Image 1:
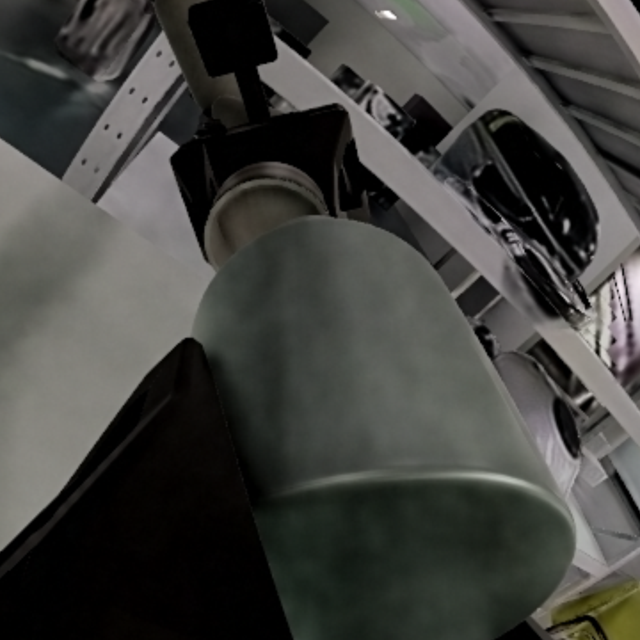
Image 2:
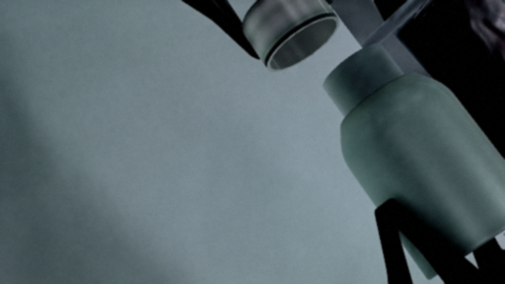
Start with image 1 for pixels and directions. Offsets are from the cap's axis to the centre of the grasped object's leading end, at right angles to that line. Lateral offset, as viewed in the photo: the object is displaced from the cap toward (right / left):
Right
